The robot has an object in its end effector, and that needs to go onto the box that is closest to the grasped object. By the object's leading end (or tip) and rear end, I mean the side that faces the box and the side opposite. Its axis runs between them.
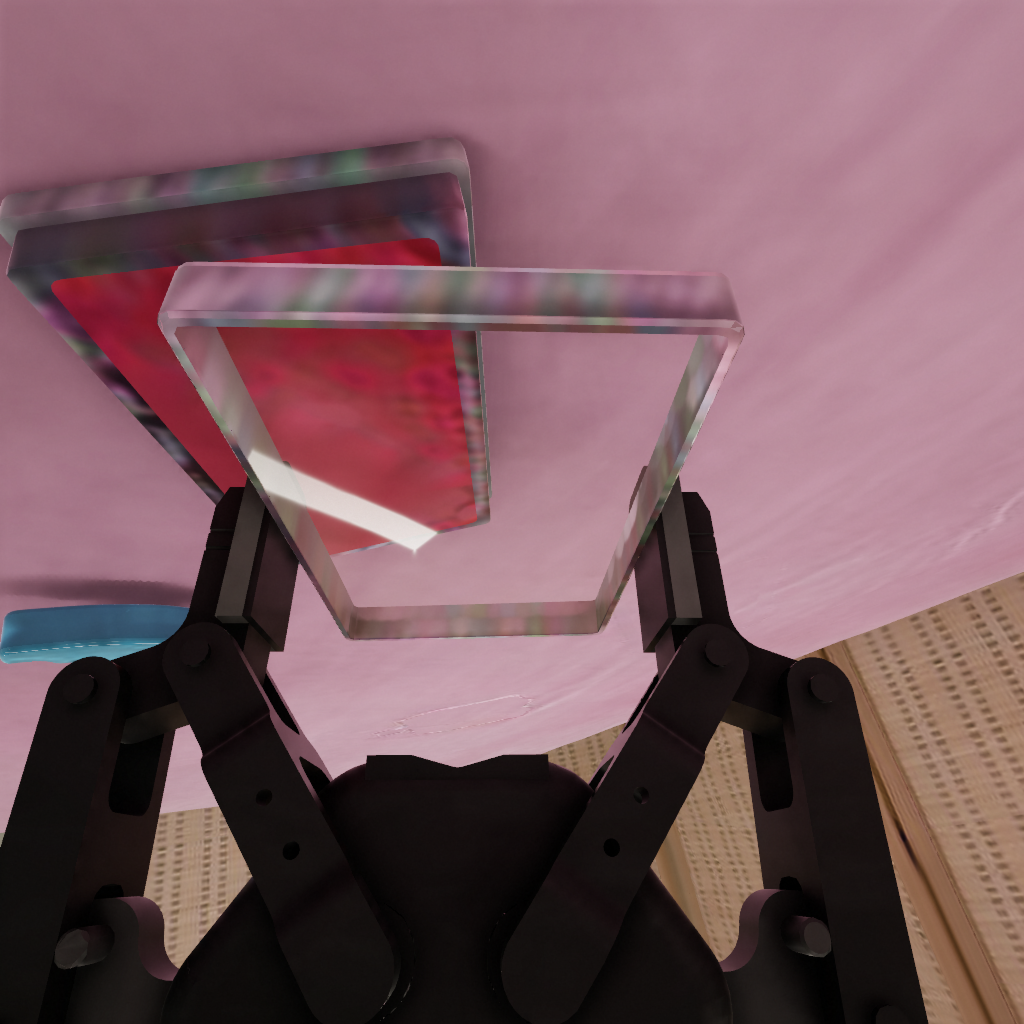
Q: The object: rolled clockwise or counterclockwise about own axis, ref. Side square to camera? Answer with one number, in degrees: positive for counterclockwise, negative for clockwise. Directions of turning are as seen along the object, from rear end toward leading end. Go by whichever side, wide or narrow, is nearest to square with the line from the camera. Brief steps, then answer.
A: Across its leading end, its midline runs from (293, 502) to (644, 505)
Square to the camera, that would run from (291, 498) to (642, 509)
So it's rolled about 3° counterclockwise
Answer: 3

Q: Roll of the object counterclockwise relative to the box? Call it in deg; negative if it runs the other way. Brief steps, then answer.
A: Across its leading end, its midline runs from (293, 502) to (644, 505)
Matched to the box, that would run from (296, 507) to (645, 500)
So it's rolled about 3° clockwise
Answer: -3

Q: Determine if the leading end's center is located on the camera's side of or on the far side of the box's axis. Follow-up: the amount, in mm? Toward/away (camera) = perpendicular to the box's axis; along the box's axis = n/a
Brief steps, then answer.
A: Leading end at (470, 504), box at (337, 447)
Gap along the axis ≈ 25.0 mm
Pushed straight on, it lands at (454, 417)
Its miss has a component of 18.1 px towards the camera
Scale that way ≈ 2.41 px/mm
Offset = 18.1 / 2.41 = 7.5 mm
Answer: 7.5 mm to the camera's side

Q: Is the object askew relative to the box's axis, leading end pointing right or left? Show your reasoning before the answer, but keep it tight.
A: Leading end at (470, 504)
10 mm back along its center line: (469, 542)
If it were straight, that would be at (477, 542)
The difference has a component of 8.3 px left
At about 4.5 px/mm, that's 8.3 / 4.5 = 1.8 mm
Its rear end leans asin(1.8 / 10) = 10° that way, so its leading end points right
Answer: right

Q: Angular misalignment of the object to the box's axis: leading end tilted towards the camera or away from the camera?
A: away

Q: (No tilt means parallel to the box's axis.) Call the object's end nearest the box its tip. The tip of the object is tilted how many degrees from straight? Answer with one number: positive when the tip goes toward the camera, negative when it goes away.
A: -2°
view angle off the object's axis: 58°
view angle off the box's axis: 54°
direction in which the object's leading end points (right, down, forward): [-0.01, -0.86, 0.51]
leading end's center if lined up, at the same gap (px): (344, 535)
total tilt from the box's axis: 11°
